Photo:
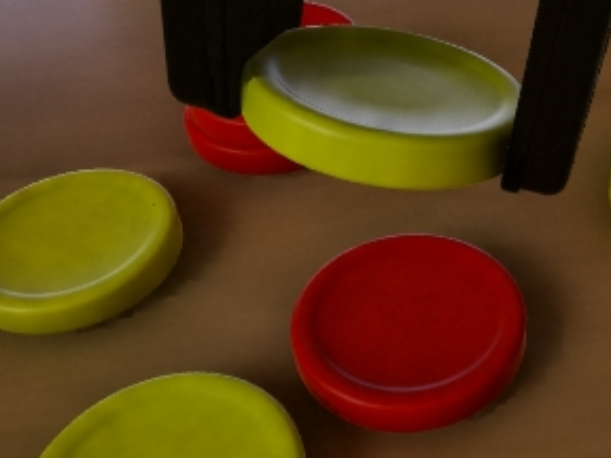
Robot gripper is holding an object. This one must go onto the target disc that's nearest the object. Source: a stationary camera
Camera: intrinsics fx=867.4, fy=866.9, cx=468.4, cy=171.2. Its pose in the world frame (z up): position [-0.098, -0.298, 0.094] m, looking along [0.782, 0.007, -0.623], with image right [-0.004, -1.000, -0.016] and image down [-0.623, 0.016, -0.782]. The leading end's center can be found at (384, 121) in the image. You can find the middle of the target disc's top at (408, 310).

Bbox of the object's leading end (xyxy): [239, 64, 522, 194]
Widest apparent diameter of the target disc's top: 236 px
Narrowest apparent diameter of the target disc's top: 175 px
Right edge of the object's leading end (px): (521, 138)
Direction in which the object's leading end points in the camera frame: [-0.19, 0.87, 0.46]
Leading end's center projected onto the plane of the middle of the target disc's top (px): (402, 311)
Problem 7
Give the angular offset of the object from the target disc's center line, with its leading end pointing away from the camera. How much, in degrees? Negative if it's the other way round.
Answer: -9
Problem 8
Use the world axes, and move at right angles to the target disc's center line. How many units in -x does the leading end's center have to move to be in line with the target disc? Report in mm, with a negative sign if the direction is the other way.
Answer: -0.2
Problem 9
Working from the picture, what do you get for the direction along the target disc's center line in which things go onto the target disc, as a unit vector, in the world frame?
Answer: [0.00, 0.00, -1.00]
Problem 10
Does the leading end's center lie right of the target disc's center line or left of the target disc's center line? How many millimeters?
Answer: Left, 0.8 mm
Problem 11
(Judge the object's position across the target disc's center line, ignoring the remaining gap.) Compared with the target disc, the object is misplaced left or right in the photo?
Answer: Left
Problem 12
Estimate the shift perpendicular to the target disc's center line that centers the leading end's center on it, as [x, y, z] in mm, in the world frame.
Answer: [0.2, -0.8, 0.0]
